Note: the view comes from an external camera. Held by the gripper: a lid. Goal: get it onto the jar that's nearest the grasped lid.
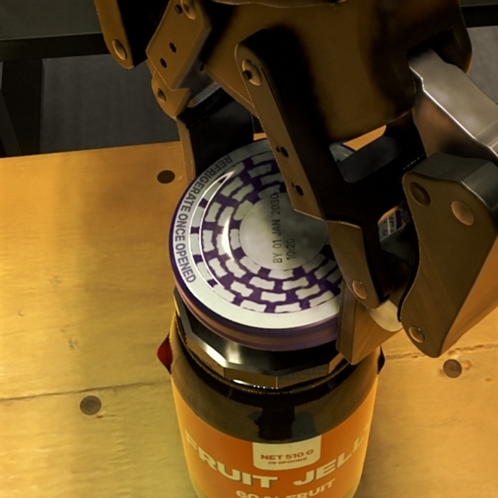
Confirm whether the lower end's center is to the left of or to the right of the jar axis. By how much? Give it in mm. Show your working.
Lower end at (286, 243), jar at (272, 288)
Gap along the axis ≈ 23.9 mm
Pushed straight on, it lands at (286, 290)
Its miss has a component of 13.5 px to the right
Scale that way ≈ 3.28 px/mm
Offset = 13.5 / 3.28 = 4.1 mm
So: Right, 4.1 mm
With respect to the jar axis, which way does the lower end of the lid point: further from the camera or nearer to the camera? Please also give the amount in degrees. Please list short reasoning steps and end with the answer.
Lower end at (286, 243)
10 mm back along its center line: (282, 225)
If it were straight, that would be at (287, 222)
The difference has a component of 2.8 px nearer to the camera
At about 2.87 px/mm, that's 2.8 / 2.87 = 1.0 mm
Its top leans asin(1.0 / 10) = 6° that way, so its lower end points further from the camera
So: Further, 6°
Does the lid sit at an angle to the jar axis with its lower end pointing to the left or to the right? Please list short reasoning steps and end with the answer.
Lower end at (286, 243)
10 mm back along its center line: (282, 225)
If it were straight, that would be at (287, 222)
The difference has a component of 5.0 px to the left
At about 3.63 px/mm, that's 5.0 / 3.63 = 1.4 mm
Its top leans asin(1.4 / 10) = 8° that way, so its lower end points to the right
So: Right
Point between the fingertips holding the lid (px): (293, 269)
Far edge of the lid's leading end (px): (285, 148)
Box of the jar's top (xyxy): [174, 211, 370, 375]
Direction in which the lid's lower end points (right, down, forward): [0.16, 0.50, 0.85]
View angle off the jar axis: 34°
